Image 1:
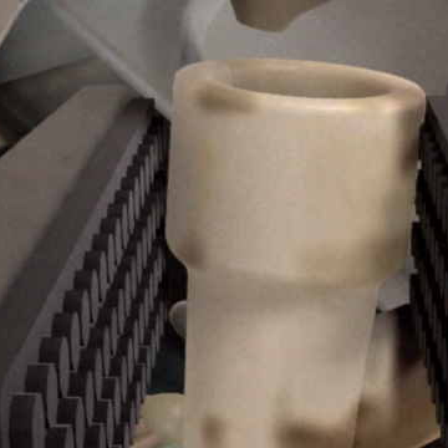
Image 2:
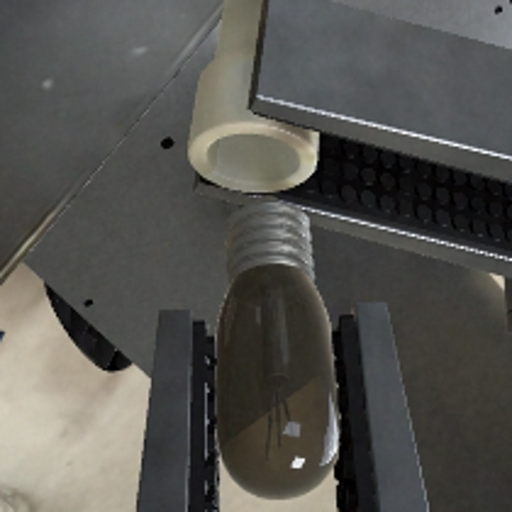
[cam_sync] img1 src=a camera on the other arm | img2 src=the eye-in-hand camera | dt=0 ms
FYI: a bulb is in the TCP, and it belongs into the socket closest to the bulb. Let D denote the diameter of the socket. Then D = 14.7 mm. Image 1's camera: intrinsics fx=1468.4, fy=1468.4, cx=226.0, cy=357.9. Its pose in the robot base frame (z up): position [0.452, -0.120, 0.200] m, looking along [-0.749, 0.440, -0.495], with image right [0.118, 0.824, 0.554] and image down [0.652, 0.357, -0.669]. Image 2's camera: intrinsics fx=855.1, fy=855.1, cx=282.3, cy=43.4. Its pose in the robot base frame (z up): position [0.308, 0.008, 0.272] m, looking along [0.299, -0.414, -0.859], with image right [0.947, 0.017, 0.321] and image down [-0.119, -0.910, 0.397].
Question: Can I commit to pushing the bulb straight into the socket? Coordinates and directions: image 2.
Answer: No. Swing the bulb's rear end 6° left and 8° to the far side, pivoting on its leading end. Move the bulb 3 mm left and 5 mm to the near side. Then guide it straight in.
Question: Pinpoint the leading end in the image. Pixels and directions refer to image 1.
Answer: [259, 27]
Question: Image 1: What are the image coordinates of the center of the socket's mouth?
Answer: [300, 78]
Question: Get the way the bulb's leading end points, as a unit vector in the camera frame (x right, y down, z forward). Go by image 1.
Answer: [-0.22, 0.89, 0.41]
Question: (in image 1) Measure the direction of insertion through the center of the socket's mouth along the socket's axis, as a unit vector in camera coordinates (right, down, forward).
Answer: [-0.07, 0.93, 0.35]
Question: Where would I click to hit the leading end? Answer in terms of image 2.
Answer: [266, 201]
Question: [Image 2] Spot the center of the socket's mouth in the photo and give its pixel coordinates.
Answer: [252, 161]
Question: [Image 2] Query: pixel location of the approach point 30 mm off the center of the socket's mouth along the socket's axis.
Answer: [235, 340]
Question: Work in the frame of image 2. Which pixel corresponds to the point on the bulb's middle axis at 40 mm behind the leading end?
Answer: [279, 449]
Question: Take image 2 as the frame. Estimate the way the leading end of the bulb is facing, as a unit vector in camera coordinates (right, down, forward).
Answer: [-0.06, -0.68, 0.73]
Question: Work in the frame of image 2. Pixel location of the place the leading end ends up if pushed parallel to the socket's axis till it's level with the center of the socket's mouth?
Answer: [268, 177]
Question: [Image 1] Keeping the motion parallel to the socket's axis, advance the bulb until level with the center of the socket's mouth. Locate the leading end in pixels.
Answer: [255, 84]
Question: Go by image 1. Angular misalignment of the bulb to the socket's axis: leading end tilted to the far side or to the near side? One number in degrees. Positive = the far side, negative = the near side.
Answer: 4
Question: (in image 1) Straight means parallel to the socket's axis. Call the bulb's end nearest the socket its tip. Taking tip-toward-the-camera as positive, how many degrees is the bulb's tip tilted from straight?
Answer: -4 degrees
